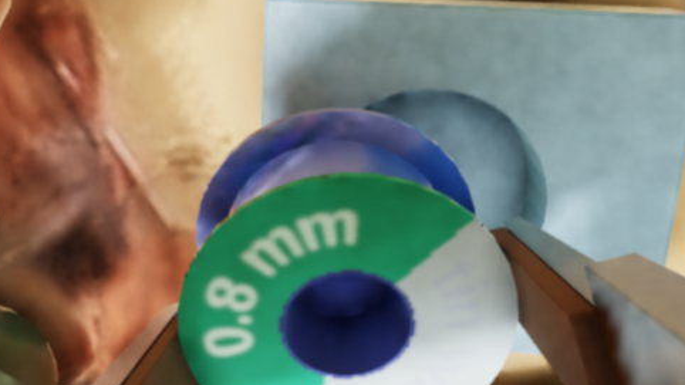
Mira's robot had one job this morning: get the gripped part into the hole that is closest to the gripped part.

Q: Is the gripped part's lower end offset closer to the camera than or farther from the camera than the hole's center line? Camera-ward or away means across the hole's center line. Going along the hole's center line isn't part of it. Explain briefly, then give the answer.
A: Leading end at (334, 234), hole at (427, 202)
Gap along the axis ≈ 33.1 mm
Pushed straight in, it lands at (335, 179)
Its miss has a component of 36.7 px closer to the camera
Scale that way ≈ 3.73 px/mm
Offset = 36.7 / 3.73 = 9.8 mm
Answer: Closer
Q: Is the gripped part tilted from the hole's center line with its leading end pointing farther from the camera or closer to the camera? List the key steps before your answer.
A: Leading end at (334, 234)
20 mm back along its center line: (343, 298)
If it were straight, that would be at (334, 282)
The difference has a component of 17.5 px farther from the camera
At about 5.22 px/mm, that's 17.5 / 5.22 = 3.4 mm
Its rear end leans asin(3.4 / 20) = 10° that way, so its leading end points closer to the camera
Answer: Closer
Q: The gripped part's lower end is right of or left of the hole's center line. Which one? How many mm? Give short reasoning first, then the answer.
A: Leading end at (334, 234), hole at (427, 202)
Gap along the axis ≈ 33.1 mm
Pushed straight in, it lands at (335, 179)
Its miss has a component of 86.0 px left
Scale that way ≈ 3.98 px/mm
Offset = 86.0 / 3.98 = 21.6 mm
Answer: 21.6 mm left
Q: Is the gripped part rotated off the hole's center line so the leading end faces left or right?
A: Left
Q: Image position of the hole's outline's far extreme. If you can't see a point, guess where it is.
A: (443, 306)
